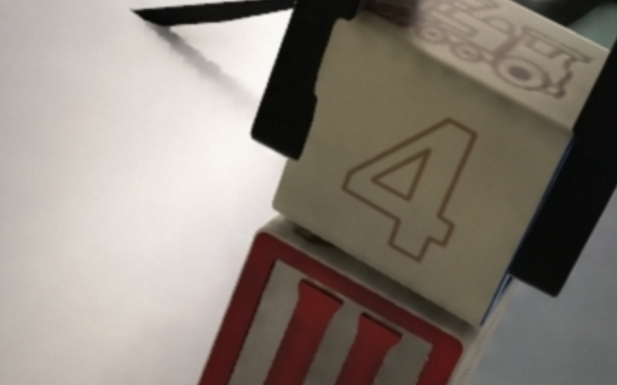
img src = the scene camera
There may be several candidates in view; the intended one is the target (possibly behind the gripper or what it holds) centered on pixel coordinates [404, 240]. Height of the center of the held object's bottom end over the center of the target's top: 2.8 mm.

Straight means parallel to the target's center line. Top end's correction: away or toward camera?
away
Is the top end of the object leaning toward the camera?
Yes
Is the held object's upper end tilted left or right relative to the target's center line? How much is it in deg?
Left, 1°
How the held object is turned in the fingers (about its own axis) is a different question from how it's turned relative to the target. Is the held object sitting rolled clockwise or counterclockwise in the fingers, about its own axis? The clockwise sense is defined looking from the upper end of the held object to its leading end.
Clockwise
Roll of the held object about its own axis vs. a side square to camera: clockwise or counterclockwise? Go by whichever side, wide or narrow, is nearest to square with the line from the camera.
Clockwise
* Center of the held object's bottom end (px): [414, 224]
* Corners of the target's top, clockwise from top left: [256, 223], [350, 156], [532, 254], [470, 343]
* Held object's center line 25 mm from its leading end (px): [482, 65]
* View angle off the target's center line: 63°
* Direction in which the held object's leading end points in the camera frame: [-0.32, 0.81, 0.49]
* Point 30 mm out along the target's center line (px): [492, 39]
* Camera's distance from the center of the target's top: 16.0 cm
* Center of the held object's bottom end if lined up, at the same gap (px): [411, 222]
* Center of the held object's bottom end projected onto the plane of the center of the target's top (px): [406, 241]
